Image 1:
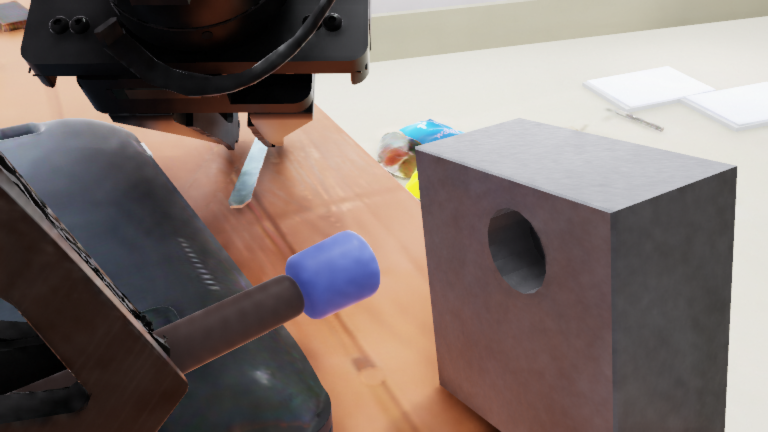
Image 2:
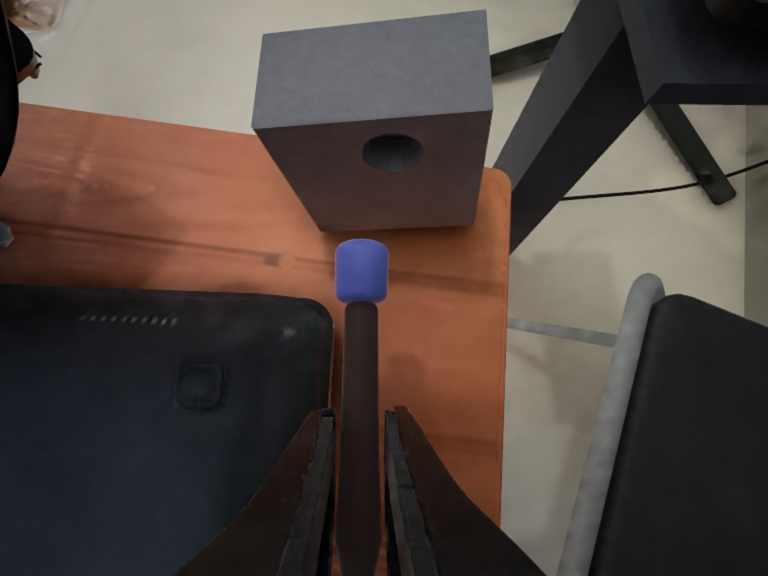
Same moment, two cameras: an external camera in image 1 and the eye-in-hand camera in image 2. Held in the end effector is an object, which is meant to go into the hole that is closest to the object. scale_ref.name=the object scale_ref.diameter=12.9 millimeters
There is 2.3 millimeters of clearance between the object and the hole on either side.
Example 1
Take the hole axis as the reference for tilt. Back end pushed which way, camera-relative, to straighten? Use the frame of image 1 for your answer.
Toward the camera.
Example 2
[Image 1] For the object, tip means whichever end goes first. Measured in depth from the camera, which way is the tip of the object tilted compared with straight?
Toward the camera
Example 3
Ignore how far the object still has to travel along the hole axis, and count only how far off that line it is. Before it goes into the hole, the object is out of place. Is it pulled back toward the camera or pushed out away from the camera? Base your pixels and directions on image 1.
Pushed out
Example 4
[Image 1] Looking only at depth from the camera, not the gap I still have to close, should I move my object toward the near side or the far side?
Toward the near side.
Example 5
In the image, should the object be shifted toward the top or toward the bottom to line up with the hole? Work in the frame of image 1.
Toward the bottom
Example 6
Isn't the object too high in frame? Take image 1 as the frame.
Yes
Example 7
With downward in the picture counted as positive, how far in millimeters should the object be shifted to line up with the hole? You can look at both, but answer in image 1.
+8.1 mm
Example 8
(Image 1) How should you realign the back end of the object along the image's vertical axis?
Tilt it up
